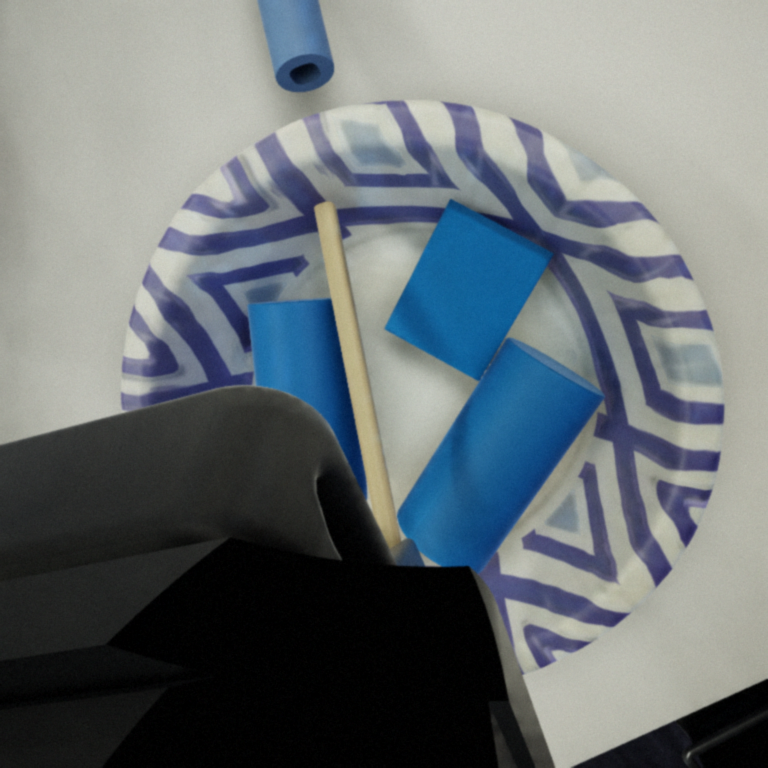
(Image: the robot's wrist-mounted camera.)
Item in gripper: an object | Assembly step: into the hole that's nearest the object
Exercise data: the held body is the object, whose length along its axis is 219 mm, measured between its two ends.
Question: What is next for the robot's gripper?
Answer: Swing the object's tail end 2.1 deg right and 6.4 deg away from the camera, pivoting on its leading end. Move the object 2.9 mm right and 6.9 mm towards the camera. Then slide it straight in.

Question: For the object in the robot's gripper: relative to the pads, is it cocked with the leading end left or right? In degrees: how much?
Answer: right, 0.1 deg
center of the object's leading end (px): (324,206)
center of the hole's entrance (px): (305,74)
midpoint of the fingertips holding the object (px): (399,555)
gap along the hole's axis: 31.1 mm
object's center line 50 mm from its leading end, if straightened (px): (369,396)
